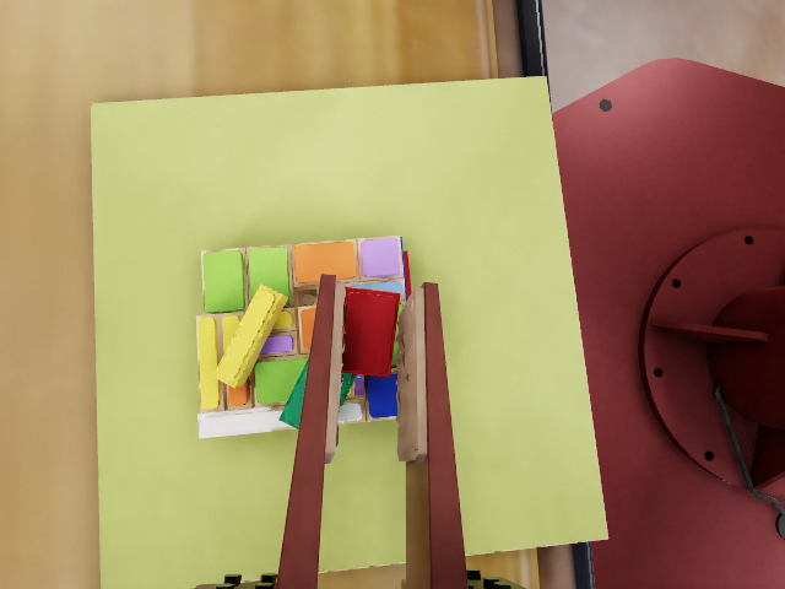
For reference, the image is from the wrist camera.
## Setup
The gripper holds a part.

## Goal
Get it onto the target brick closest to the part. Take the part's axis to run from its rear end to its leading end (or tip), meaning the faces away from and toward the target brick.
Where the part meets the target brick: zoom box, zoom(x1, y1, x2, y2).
zoom(150, 170, 500, 520)
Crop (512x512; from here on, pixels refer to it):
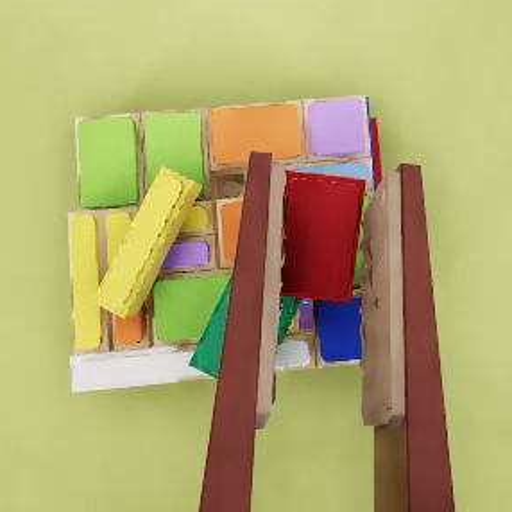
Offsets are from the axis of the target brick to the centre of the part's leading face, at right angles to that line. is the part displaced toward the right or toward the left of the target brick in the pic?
toward the right
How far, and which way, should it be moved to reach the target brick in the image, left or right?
12 mm left
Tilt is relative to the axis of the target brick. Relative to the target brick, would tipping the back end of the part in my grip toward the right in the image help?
No
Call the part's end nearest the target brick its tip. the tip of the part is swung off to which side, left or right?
left
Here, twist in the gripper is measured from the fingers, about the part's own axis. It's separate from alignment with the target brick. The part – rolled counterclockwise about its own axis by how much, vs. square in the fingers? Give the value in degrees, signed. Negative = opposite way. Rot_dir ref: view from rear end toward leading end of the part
-2
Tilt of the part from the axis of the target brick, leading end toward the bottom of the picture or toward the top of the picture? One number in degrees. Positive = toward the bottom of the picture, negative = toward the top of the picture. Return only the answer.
-10
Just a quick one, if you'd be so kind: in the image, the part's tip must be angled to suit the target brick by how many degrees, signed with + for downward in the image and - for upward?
+10°
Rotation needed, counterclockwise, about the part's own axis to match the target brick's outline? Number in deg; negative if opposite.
-19
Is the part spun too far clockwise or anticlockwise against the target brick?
anticlockwise
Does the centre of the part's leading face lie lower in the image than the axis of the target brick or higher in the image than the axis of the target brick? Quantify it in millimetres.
Higher, 17 mm
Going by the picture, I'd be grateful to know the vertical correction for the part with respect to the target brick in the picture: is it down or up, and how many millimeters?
Down, 17 mm
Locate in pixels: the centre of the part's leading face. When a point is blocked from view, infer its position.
[313, 230]
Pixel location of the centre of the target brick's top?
[254, 311]
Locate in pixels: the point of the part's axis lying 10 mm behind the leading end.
[318, 237]
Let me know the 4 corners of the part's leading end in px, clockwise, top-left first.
[282, 168], [358, 177], [344, 291], [268, 284]
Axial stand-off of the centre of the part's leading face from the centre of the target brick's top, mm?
Can't tell exactly when looking along the axis: probably 1 to 17 mm. A side view would settle it.
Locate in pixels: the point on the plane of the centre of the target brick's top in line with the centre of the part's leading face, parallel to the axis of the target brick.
[314, 231]
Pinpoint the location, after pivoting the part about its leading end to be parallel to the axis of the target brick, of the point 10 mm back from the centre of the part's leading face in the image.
[312, 228]
